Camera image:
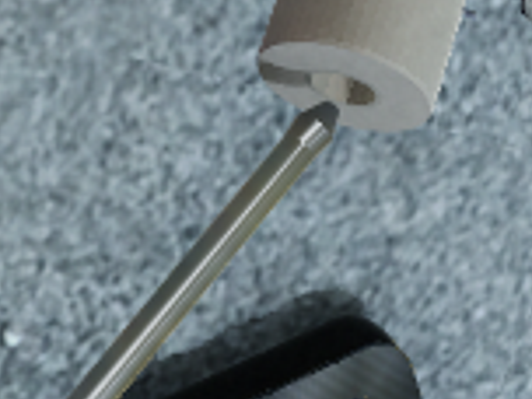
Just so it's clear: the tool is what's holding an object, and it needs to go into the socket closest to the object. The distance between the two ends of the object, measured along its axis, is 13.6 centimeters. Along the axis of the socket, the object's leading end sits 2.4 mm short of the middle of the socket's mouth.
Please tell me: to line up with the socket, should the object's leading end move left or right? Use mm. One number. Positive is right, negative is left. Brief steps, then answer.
Leading end at (331, 106), socket at (343, 88)
Gap along the axis ≈ 2.4 mm
Pushed straight in, it lands at (338, 85)
Its miss has a component of 5.7 px left
Scale that way ≈ 9.79 px/mm
Offset = 5.7 / 9.79 = 0.6 mm
Answer: 0.6
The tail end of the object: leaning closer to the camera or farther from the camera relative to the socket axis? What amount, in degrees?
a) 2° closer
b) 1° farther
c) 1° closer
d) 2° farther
a
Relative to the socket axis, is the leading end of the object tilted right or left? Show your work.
Leading end at (331, 106)
30 mm back along its center line: (154, 330)
If it were straight, that would be at (245, 379)
The difference has a component of 100.7 px left
At about 10.36 px/mm, that's 100.7 / 10.36 = 9.7 mm
Its tail end leans asin(9.7 / 30) = 19° that way, so its leading end points right
Answer: Right
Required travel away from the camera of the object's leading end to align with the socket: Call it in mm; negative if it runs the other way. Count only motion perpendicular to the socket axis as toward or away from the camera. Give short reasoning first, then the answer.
Leading end at (331, 106), socket at (343, 88)
Gap along the axis ≈ 2.4 mm
Pushed straight in, it lands at (338, 85)
Its miss has a component of 1.3 px closer to the camera
Scale that way ≈ 3.99 px/mm
Offset = 1.3 / 3.99 = 0.3 mm
Answer: 0.3
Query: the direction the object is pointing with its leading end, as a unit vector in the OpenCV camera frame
[0.57, -0.75, 0.34]
